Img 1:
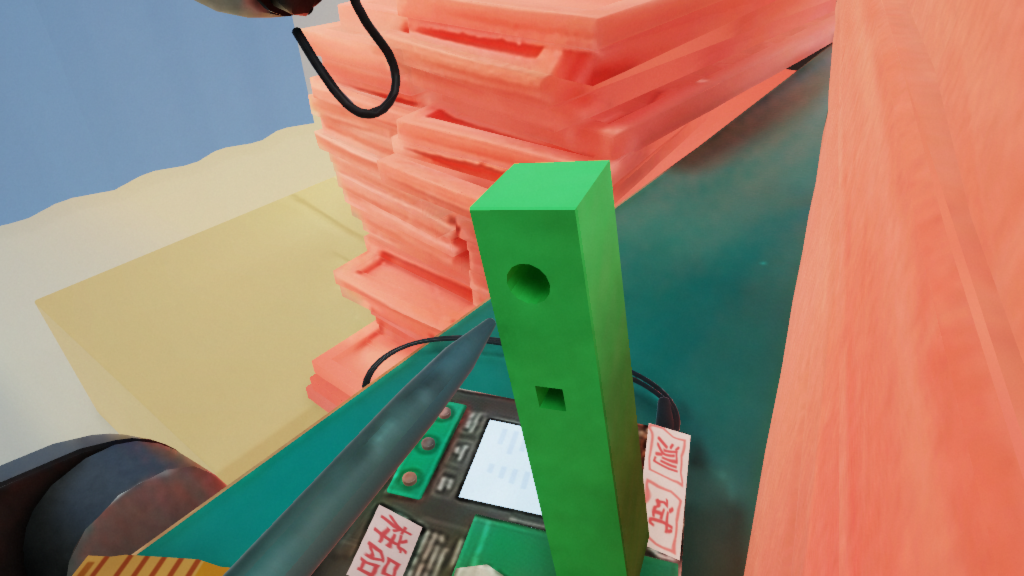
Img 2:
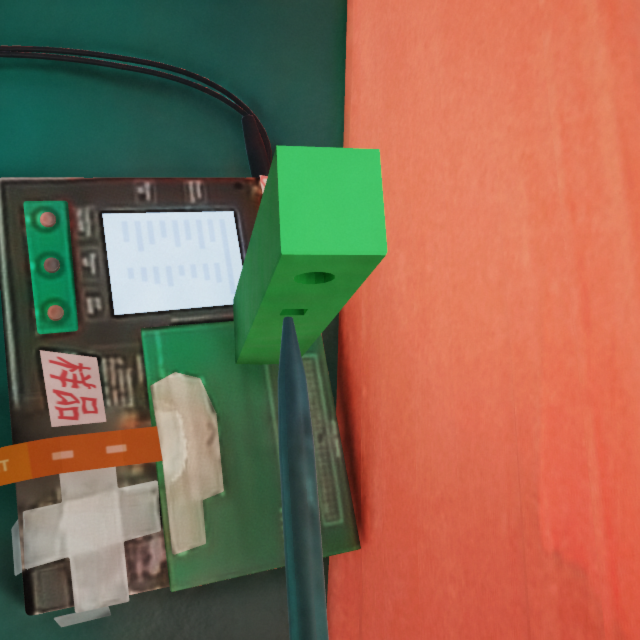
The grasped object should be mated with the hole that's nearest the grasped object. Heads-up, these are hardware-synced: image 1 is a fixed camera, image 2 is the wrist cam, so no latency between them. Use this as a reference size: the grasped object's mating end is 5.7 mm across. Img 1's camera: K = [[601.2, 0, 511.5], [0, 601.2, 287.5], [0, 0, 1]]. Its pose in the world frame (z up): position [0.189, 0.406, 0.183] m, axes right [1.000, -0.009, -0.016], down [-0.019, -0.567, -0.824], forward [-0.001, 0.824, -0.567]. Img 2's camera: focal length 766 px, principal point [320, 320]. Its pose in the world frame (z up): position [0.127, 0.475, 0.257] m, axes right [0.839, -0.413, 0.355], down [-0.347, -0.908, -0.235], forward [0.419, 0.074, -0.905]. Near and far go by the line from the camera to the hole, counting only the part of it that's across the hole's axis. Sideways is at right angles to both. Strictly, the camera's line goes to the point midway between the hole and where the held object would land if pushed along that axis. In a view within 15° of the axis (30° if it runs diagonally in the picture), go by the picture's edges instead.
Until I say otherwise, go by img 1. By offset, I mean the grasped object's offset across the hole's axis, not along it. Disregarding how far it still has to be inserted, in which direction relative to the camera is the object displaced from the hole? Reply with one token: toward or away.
away
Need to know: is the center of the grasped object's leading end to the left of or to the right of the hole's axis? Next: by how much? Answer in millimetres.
1.5 mm left
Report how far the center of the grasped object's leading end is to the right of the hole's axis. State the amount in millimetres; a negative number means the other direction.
-1.5
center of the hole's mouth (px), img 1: [528, 284]
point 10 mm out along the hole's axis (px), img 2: [316, 328]
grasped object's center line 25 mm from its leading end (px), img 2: [296, 443]
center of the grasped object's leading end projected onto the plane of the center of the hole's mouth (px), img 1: [507, 300]
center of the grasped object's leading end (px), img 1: [491, 321]
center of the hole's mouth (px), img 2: [314, 278]
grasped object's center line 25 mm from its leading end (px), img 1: [416, 407]
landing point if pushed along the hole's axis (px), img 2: [286, 283]
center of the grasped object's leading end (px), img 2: [288, 317]
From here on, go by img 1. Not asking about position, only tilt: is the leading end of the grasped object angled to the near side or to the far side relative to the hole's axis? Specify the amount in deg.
5 degrees to the far side
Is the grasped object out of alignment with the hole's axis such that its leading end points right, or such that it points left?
right
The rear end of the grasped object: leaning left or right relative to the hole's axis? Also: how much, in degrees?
4 degrees left
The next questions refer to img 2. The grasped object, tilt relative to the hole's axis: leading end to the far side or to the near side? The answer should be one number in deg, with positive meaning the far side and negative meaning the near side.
6
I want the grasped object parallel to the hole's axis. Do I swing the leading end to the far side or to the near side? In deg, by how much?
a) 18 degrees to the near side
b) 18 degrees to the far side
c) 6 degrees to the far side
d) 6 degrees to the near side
d
